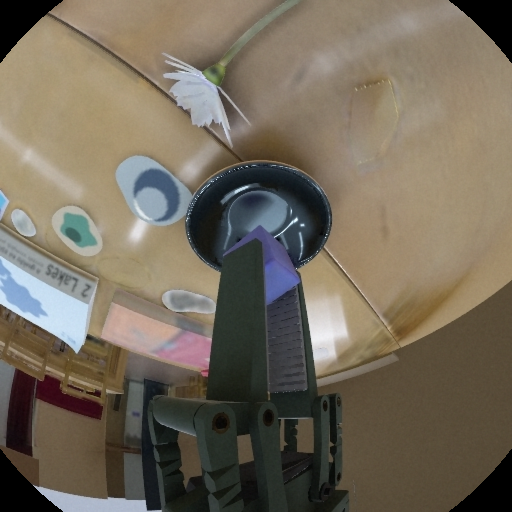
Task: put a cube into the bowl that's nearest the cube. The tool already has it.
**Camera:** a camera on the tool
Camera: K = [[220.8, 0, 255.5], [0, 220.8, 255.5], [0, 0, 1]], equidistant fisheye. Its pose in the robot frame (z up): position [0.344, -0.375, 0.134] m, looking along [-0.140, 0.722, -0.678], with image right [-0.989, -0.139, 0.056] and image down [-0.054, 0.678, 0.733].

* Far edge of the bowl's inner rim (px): (263, 277)
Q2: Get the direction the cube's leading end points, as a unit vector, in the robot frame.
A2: [0.15, 0.09, -0.98]
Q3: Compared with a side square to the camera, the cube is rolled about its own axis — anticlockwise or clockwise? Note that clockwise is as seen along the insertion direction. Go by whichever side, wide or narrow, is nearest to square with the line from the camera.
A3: Anticlockwise
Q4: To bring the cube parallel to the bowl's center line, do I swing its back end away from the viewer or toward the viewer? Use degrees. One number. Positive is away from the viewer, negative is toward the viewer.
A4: +3
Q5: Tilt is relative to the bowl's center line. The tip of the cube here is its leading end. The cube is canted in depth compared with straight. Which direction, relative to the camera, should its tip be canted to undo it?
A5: Toward the camera
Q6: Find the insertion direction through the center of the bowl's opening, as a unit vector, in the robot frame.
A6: [0.00, 0.00, -1.00]
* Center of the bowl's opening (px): (260, 234)
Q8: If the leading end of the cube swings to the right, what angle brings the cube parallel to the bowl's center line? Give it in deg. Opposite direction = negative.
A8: +10
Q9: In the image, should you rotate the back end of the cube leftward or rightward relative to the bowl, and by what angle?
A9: Leftward, 10°
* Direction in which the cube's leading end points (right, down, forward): [-0.22, -0.67, 0.71]
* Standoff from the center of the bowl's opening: 13.9 mm
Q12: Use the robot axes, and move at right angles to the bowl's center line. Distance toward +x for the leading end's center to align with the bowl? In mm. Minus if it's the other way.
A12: -4.0
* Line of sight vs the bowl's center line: 42°
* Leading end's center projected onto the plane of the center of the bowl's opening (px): (253, 236)
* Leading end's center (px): (254, 251)
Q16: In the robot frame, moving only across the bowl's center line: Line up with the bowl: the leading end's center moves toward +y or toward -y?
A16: -y
